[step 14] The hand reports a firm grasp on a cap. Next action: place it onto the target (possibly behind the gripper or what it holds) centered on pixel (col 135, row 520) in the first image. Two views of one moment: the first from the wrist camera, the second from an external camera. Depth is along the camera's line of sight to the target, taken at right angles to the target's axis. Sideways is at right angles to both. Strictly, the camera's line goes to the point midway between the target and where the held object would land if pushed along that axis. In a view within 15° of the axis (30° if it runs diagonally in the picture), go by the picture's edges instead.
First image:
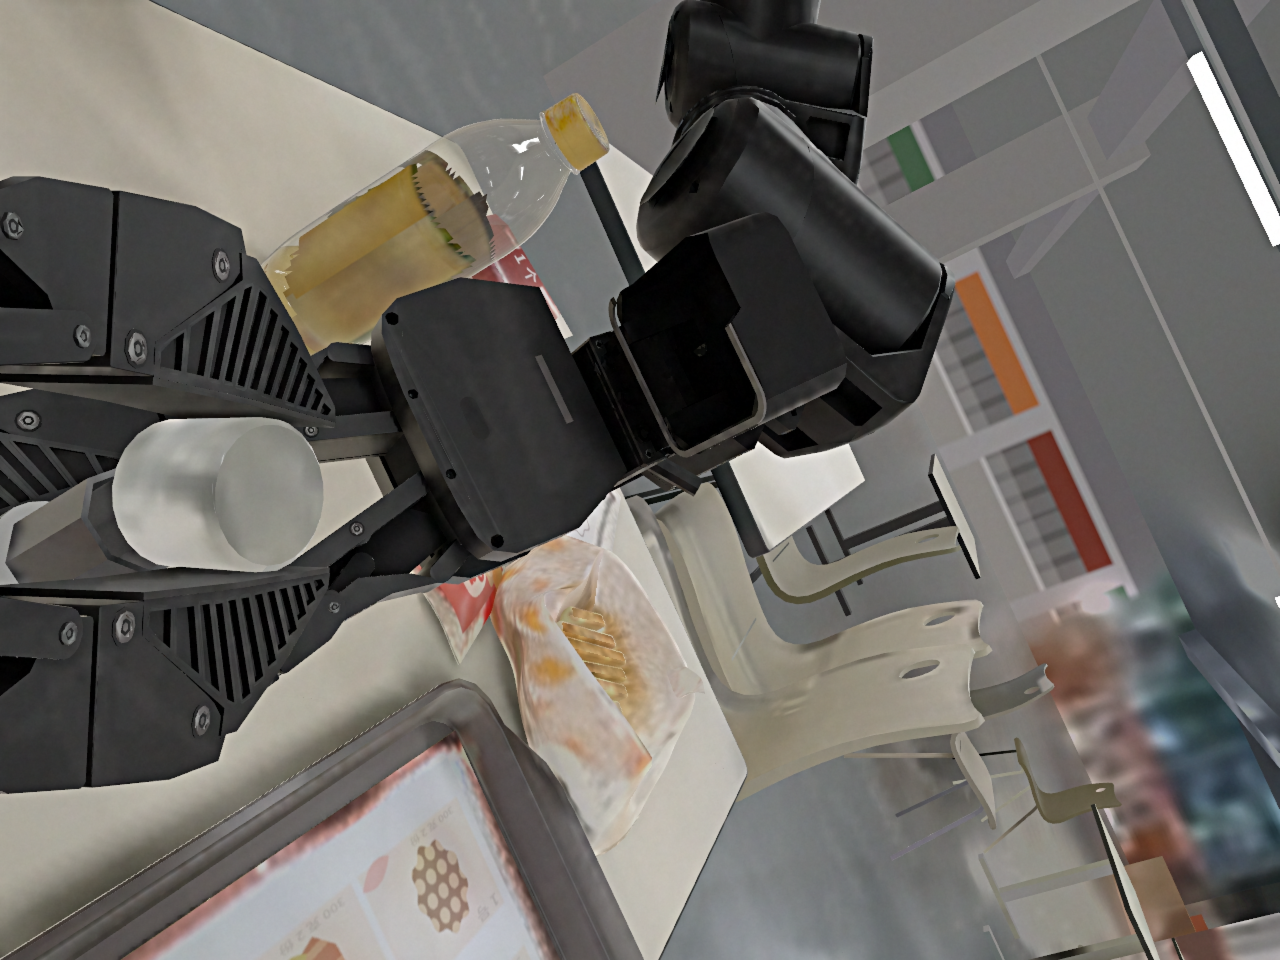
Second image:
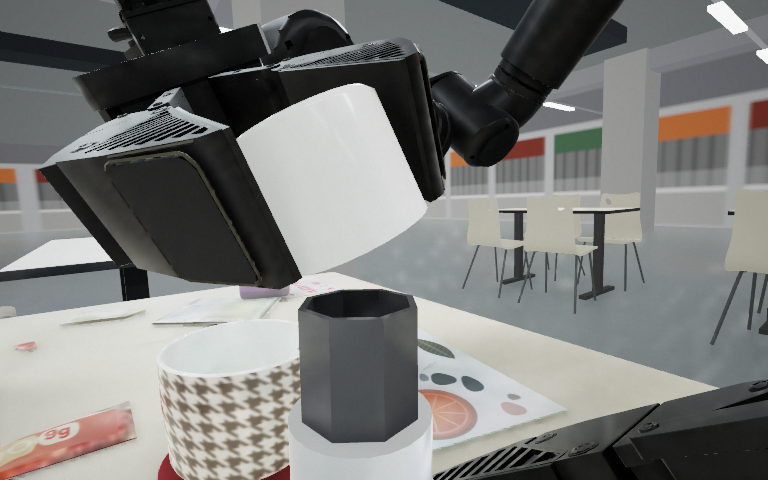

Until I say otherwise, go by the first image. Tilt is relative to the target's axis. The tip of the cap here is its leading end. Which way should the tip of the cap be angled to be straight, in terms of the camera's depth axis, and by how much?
Toward the camera, 15°
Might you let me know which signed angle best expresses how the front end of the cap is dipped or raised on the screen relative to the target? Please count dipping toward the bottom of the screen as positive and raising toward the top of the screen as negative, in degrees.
-21°
